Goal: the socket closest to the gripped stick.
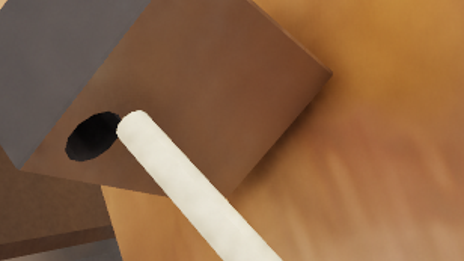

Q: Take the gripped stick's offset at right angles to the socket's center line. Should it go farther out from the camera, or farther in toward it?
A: Farther out from the camera, 5 mm.
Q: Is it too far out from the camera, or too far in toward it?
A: Too far in toward the camera, 5 mm.
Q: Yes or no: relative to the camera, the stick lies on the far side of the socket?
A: No
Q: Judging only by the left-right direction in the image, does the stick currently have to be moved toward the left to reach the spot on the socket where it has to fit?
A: Yes
